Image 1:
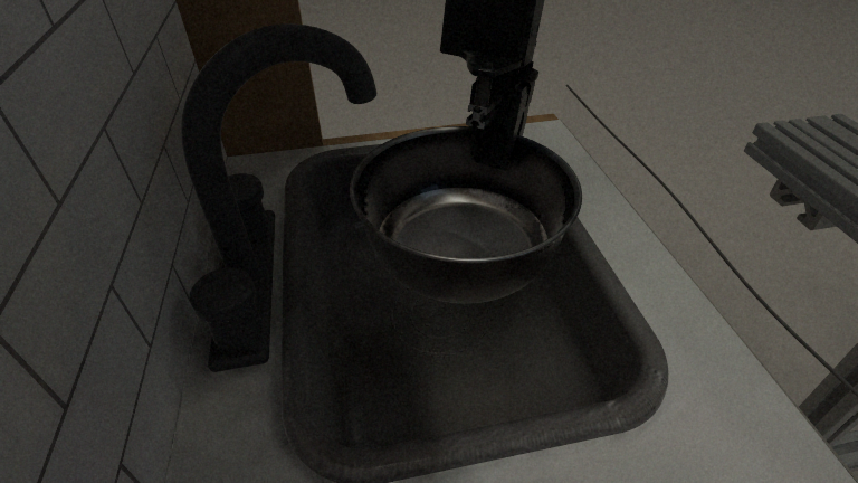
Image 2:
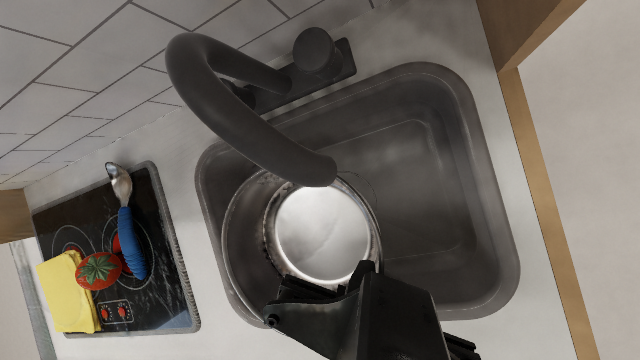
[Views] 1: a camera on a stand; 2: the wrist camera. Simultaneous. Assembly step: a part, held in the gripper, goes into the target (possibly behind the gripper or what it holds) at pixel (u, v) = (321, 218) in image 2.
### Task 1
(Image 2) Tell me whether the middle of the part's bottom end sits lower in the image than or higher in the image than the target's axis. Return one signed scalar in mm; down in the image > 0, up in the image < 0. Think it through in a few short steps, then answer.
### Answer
Leading end at (319, 233), target at (321, 218)
Gap along the axis ≈ 0.3 mm
Pushed straight in, it lands at (319, 233)
Its miss has a component of 15.3 px down in the image
Scale that way ≈ 1.22 px/mm
Offset = 15.3 / 1.22 = 12.5 mm
Final answer: 12.5
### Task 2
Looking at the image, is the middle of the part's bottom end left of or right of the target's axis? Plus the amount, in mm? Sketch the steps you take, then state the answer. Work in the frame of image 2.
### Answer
Leading end at (319, 233), target at (321, 218)
Gap along the axis ≈ 0.3 mm
Pushed straight in, it lands at (319, 233)
Its miss has a component of 1.3 px left
Scale that way ≈ 1.17 px/mm
Offset = 1.3 / 1.17 = 1.1 mm
Final answer: Left, 1.1 mm
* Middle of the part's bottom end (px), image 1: (462, 248)
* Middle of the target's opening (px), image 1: (440, 246)
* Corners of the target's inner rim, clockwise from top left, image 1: (298, 158), (511, 133), (675, 391), (301, 465)
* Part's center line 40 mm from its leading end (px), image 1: (464, 192)
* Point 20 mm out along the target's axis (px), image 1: (440, 219)
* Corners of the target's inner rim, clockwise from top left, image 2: (193, 160), (445, 60), (515, 305), (239, 322)
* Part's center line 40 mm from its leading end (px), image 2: (297, 250)
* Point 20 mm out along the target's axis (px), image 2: (311, 224)
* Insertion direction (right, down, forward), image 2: [0.38, -0.11, 0.92]
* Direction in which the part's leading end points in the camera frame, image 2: [0.37, -0.10, 0.92]
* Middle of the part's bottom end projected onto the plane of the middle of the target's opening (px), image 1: (462, 248)
